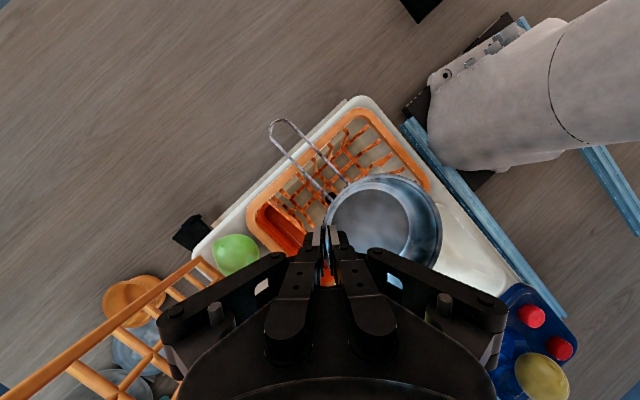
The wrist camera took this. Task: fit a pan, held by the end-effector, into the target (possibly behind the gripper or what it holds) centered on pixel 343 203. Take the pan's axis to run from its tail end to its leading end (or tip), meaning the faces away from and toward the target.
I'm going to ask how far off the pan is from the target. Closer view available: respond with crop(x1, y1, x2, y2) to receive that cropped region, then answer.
crop(180, 60, 510, 390)
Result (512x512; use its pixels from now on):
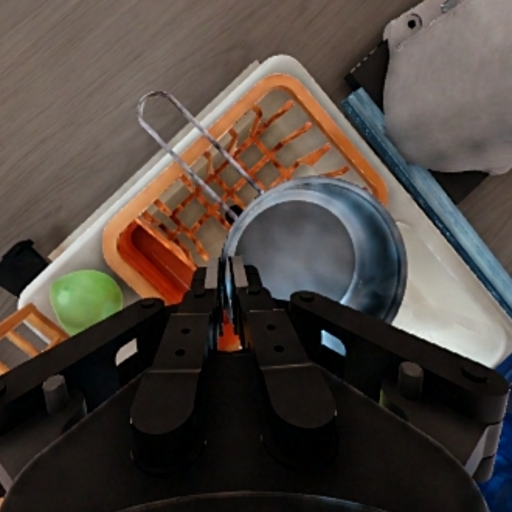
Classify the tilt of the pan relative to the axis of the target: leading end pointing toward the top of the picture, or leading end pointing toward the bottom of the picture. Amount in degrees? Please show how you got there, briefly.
Leading end at (295, 263)
20 mm back along its center line: (308, 270)
If it were straight, that would be at (308, 272)
The difference has a component of 1.6 px toward the top of the picture
At about 1.84 px/mm, that's 1.6 / 1.84 = 0.9 mm
Its tail end leans asin(0.9 / 20) = 3° that way, so its leading end points toward the bottom of the picture
=> Down, 3°
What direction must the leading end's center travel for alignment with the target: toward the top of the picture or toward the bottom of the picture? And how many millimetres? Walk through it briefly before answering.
Leading end at (295, 263), target at (253, 222)
Gap along the axis ≈ 9.3 mm
Pushed straight in, it lands at (290, 259)
Its miss has a component of 37.3 px toward the bottom of the picture
Scale that way ≈ 1.6 px/mm
Offset = 37.3 / 1.6 = 23.3 mm
=> Up, 23.3 mm
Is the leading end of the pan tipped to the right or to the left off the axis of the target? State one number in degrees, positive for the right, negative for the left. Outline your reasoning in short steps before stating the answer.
Leading end at (295, 263)
20 mm back along its center line: (308, 270)
If it were straight, that would be at (308, 272)
The difference has a component of 0.4 px to the right
At about 1.82 px/mm, that's 0.4 / 1.82 = 0.2 mm
Its tail end leans asin(0.2 / 20) = 1° that way, so its leading end points to the left
=> -1
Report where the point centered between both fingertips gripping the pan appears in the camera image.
(225, 280)
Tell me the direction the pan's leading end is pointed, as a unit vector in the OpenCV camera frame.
[-0.10, -0.05, 0.99]
